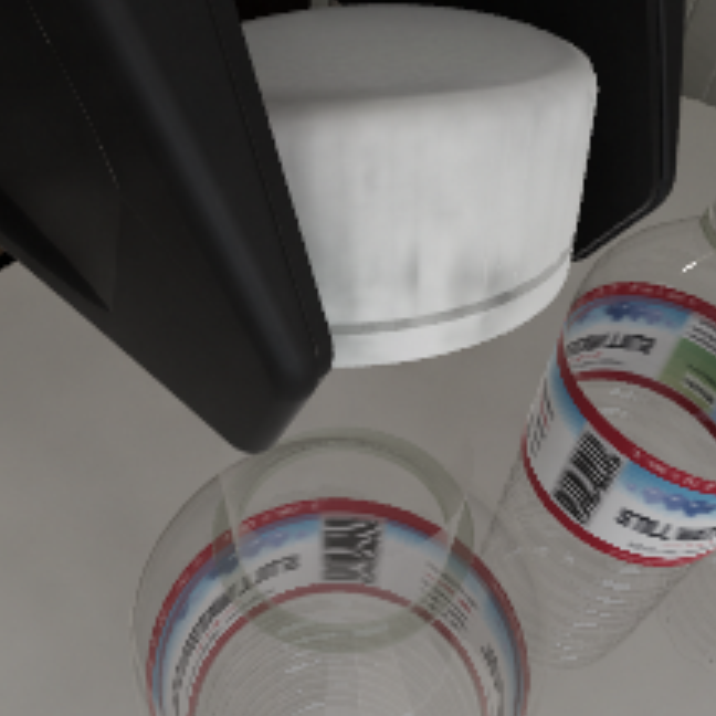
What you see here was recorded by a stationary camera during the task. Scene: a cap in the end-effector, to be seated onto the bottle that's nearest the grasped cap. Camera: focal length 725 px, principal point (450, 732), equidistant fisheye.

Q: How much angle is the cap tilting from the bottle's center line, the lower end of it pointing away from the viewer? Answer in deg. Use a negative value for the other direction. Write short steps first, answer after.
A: If it were straight, the cap would be seen about 54° from end-on
It's seen about 60° from end-on
Its top leans 60 - 54 = 6° away from the viewer, so its lower end points toward the viewer
Answer: -6
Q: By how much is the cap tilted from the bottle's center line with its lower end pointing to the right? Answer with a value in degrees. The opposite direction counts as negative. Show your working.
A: Lower end at (360, 240)
10 mm back along its center line: (353, 111)
If it were straight, that would be at (370, 117)
The difference has a component of 18.0 px to the left
At about 16.86 px/mm, that's 18.0 / 16.86 = 1.1 mm
Its top leans asin(1.1 / 10) = 6° that way, so its lower end points to the right
Answer: 6
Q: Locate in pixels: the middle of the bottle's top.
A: (343, 525)
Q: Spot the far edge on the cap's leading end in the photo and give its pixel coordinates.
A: (368, 161)
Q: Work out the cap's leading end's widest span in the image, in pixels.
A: 414
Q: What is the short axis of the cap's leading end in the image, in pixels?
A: 203
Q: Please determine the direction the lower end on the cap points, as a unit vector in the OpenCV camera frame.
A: [-0.03, 0.36, 0.93]
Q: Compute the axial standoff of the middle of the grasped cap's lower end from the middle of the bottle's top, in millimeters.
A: 38.4
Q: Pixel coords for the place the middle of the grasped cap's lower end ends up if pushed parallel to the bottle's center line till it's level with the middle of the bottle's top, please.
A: (345, 524)
